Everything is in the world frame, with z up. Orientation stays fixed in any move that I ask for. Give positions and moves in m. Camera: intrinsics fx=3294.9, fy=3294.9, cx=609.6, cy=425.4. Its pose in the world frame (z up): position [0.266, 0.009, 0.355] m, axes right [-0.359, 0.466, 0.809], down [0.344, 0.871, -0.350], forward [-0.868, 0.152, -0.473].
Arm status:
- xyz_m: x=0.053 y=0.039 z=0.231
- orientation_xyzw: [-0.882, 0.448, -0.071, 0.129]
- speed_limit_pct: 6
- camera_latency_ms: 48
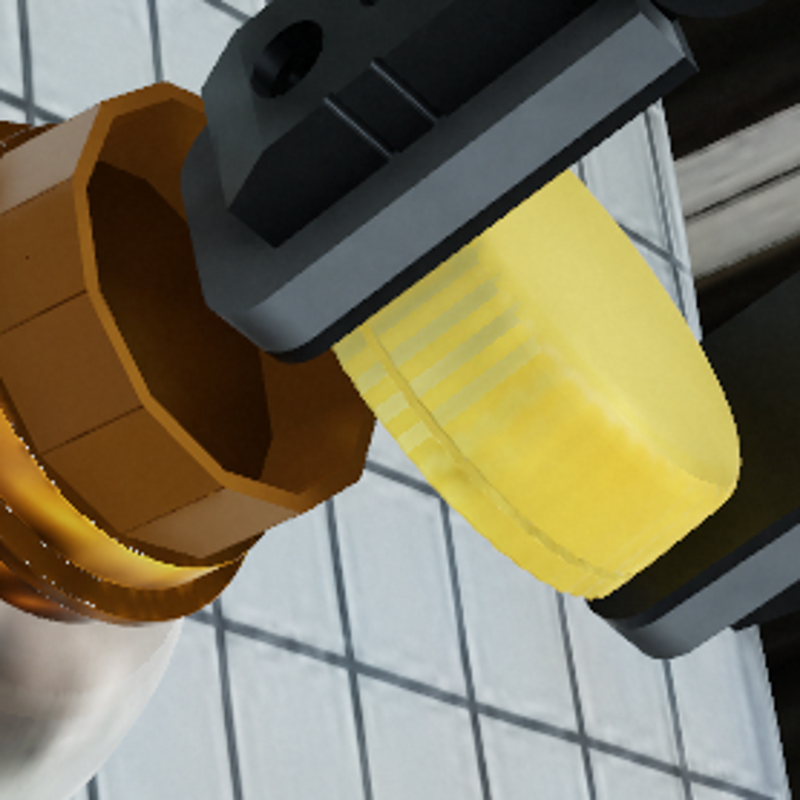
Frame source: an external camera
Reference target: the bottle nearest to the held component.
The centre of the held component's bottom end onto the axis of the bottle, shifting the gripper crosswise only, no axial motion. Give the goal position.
x=0.063 y=0.025 z=0.231

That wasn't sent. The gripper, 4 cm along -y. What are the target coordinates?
x=0.053 y=-0.001 z=0.231
